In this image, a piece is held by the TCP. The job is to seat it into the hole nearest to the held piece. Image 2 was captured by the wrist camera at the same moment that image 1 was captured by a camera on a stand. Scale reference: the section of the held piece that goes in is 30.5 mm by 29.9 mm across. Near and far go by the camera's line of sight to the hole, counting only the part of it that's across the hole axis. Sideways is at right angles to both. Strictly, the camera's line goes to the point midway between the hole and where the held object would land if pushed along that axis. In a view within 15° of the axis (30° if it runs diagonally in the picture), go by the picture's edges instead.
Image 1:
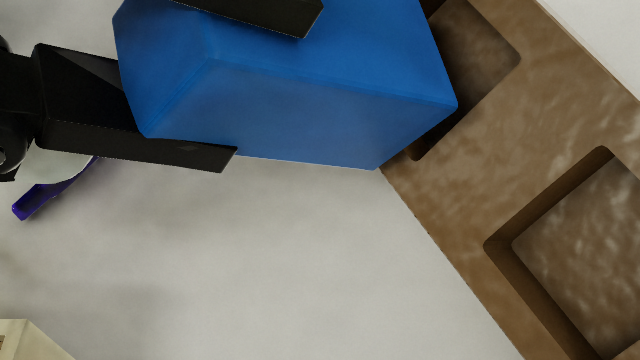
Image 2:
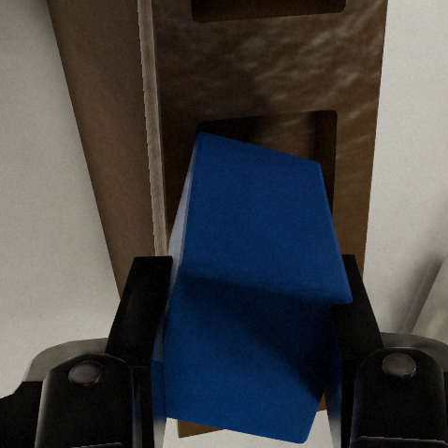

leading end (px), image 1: [394, 86]
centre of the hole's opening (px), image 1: [422, 62]
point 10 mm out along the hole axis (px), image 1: [402, 53]
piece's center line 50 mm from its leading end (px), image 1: [203, 45]
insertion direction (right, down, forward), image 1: [0.56, 0.06, 0.82]
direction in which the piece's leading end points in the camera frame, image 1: [0.78, 0.07, 0.63]
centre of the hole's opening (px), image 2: [267, 175]
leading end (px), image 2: [244, 203]
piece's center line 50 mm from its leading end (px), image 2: [244, 324]
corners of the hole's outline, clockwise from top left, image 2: [195, 122], [339, 106], [331, 223], [199, 241]
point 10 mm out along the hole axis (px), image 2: [277, 199]
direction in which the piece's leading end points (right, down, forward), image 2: [-0.04, -0.33, 0.94]
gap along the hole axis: 6.8 mm
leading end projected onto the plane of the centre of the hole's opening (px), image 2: [239, 187]
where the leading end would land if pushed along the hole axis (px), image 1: [407, 90]
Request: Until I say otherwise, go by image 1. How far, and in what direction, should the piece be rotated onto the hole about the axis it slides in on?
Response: 16 degrees counterclockwise
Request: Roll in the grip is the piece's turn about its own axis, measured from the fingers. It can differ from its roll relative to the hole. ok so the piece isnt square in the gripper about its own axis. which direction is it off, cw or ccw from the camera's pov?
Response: cw
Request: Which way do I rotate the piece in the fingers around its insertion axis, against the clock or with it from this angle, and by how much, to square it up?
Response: Against the clock, 15°
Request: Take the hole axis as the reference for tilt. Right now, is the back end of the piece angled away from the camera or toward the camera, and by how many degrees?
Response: Away from the camera, 16 degrees
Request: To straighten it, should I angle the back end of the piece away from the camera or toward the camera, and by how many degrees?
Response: Toward the camera, 16 degrees
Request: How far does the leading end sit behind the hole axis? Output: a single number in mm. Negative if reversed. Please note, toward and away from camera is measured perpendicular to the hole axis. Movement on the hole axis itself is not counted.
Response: 0.9
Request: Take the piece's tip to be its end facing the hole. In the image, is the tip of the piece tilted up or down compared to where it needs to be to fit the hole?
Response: up
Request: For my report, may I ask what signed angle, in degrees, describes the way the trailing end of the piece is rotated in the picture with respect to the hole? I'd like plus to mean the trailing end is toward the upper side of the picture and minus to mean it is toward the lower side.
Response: -6°
